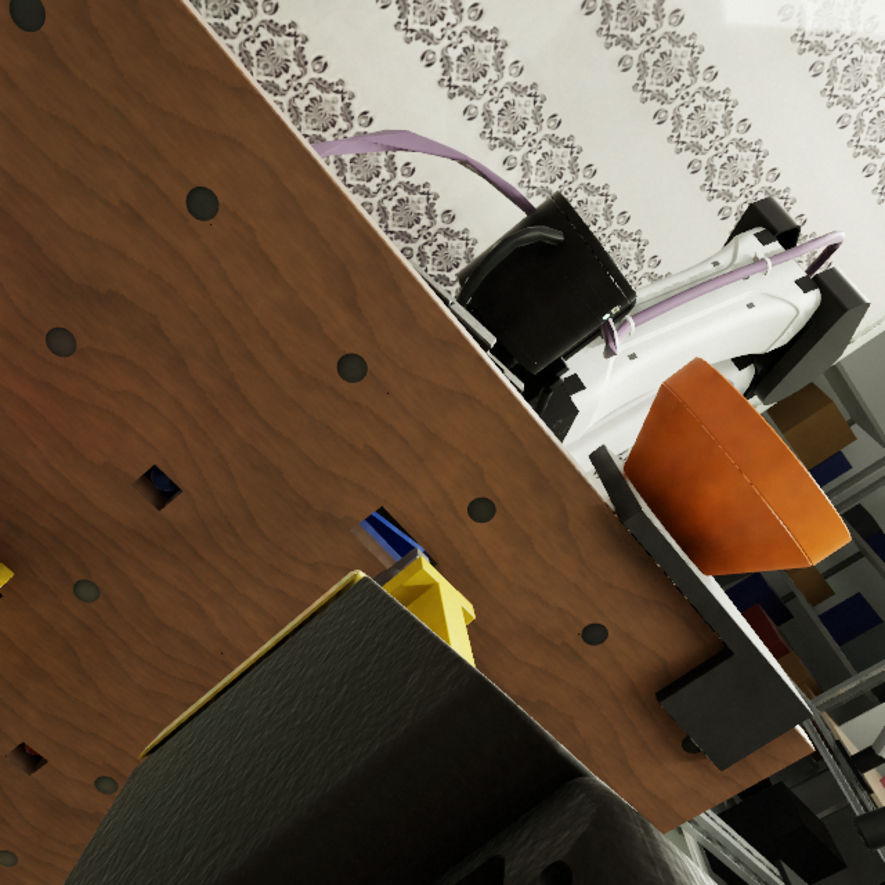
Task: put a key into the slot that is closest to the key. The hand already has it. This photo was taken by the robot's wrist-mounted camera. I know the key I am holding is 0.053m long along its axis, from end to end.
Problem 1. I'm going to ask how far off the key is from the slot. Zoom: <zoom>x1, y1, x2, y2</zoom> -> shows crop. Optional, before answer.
<zoom>240, 450, 470, 680</zoom>
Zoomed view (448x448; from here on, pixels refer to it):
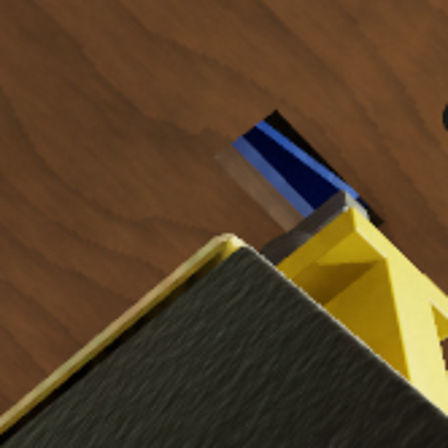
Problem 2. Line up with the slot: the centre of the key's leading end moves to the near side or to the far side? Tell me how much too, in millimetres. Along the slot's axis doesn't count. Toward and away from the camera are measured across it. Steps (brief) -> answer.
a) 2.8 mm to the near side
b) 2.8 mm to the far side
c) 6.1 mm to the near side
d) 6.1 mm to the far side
Leading end at (294, 249), slot at (299, 189)
Gap along the axis ≈ 16.6 mm
Pushed straight in, it lands at (307, 168)
Its miss has a component of 22.5 px to the near side
Scale that way ≈ 8.0 px/mm
Offset = 22.5 / 8.0 = 2.8 mm
So: b
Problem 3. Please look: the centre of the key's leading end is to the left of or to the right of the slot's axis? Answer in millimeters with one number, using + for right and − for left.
0.4
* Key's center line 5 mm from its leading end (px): (296, 276)
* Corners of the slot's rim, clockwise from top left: (214, 156), (275, 110), (383, 221), (322, 265)
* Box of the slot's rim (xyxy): [214, 110, 383, 265]
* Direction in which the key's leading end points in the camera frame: [-0.11, -0.36, 0.93]
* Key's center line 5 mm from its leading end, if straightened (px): (290, 276)
